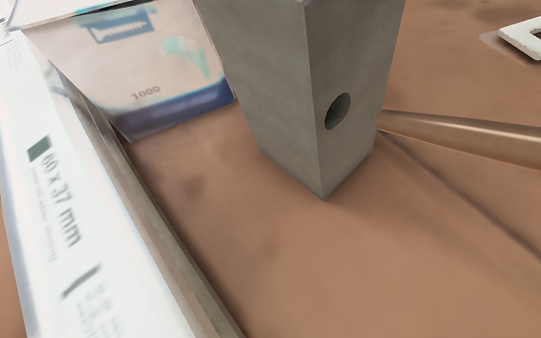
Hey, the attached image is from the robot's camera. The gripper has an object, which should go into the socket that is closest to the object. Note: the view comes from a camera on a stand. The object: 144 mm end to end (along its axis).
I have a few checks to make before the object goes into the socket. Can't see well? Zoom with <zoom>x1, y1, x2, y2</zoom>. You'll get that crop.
<zoom>311, 10, 541, 240</zoom>
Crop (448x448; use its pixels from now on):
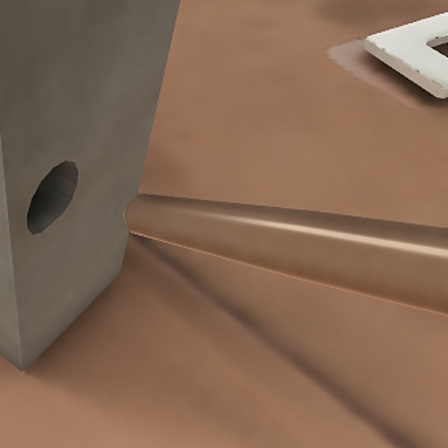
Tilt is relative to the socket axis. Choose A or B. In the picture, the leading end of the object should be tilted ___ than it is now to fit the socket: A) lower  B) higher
B
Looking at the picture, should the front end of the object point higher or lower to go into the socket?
higher
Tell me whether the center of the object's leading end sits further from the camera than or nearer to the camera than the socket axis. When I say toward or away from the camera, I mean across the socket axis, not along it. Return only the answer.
nearer
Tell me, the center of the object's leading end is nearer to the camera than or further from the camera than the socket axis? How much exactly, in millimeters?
nearer, 1 mm
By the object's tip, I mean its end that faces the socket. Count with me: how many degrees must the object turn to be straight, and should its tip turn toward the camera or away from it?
12 degrees, toward the camera.
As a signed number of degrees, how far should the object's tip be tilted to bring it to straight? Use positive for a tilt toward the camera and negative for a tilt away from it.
+12°
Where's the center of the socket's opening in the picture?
(53, 198)
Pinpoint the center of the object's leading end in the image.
(129, 211)
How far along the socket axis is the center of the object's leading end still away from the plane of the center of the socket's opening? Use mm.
12 mm
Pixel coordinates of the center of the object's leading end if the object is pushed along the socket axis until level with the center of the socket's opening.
(60, 177)
